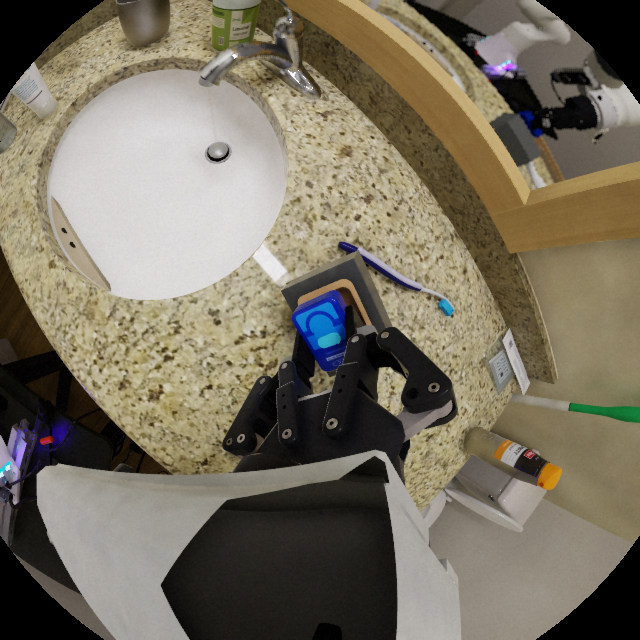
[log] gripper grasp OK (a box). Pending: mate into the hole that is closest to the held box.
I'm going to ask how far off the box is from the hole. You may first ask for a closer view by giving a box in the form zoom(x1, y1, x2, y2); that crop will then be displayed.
zoom(270, 200, 440, 370)
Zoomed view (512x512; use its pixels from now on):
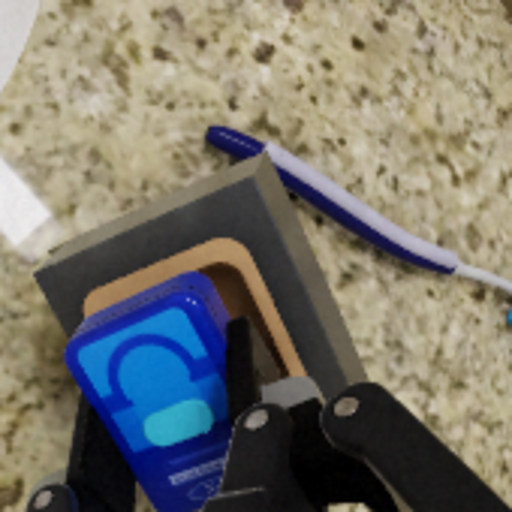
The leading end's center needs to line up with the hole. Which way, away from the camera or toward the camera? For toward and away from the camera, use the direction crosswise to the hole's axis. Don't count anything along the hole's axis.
away
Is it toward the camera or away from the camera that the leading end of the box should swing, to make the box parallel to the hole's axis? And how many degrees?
toward, 2°
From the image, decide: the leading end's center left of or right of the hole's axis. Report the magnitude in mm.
left, 5 mm
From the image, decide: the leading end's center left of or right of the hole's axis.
left
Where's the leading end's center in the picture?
(187, 382)
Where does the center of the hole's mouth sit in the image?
(210, 377)
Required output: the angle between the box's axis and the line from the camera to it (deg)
28°
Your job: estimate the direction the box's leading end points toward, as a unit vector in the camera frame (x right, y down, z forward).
[0.19, -0.43, 0.88]
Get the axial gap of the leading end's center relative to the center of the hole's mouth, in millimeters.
17 mm
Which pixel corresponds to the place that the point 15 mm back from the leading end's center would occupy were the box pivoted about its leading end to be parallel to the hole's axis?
(174, 410)
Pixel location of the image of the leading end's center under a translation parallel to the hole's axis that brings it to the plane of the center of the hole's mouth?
(199, 355)
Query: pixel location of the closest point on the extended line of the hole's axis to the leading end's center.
(198, 405)
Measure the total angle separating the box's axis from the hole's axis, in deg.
3°
